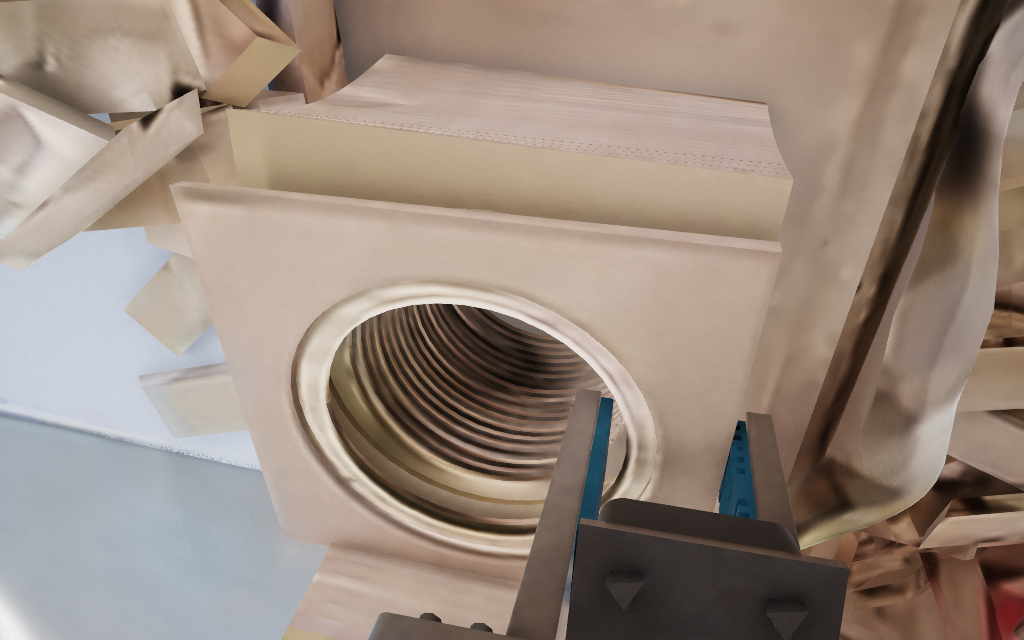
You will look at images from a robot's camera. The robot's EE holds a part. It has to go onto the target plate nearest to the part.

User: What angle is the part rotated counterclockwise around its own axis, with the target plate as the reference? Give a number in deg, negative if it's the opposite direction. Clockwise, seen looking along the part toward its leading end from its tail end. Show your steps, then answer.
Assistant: Across its leading end, its midline runs from [248, 387] to [725, 459]
Matched to the target plate, that would run from [246, 381] to [723, 465]
So it's rolled about 2° counterclockwise
Answer: 2

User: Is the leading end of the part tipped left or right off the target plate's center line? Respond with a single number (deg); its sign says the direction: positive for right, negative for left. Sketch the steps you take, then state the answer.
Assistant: Leading end at [473, 421]
10 mm back along its center line: [463, 451]
If it were straight, that would be at [462, 447]
The difference has a component of 1.7 px right
At about 4.12 px/mm, that's 1.7 / 4.12 = 0.4 mm
Its tail end leans asin(0.4 / 10) = 2° that way, so its leading end points left
Answer: -2

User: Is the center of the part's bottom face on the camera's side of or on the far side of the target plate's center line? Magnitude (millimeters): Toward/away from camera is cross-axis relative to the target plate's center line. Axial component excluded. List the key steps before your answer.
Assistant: Leading end at [473, 421], target plate at [484, 375]
Gap along the axis ≈ 9.4 mm
Pushed straight on, it lands at [482, 398]
Its miss has a component of 22.7 px away from the camera
Scale that way ≈ 2.95 px/mm
Offset = 22.7 / 2.95 = 7.7 mm
Answer: far side, 7.7 mm

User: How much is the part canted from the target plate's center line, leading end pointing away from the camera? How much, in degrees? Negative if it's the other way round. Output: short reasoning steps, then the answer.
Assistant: Leading end at [473, 421]
10 mm back along its center line: [463, 451]
If it were straight, that would be at [462, 447]
The difference has a component of 3.0 px away from the camera
At about 2.96 px/mm, that's 3.0 / 2.96 = 1.0 mm
Its tail end leans asin(1.0 / 10) = 6° that way, so its leading end points towards the camera
Answer: -6

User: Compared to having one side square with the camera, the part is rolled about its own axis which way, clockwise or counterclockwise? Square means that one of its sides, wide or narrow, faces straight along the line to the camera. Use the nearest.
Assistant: counterclockwise
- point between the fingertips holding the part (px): [666, 441]
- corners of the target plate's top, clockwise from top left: [223, 106], [797, 178], [687, 583], [287, 498]
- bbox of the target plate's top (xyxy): [223, 106, 797, 583]
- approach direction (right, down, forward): [0.22, -0.53, 0.82]
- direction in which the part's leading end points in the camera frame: [0.21, -0.62, 0.76]
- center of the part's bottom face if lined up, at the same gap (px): [475, 397]
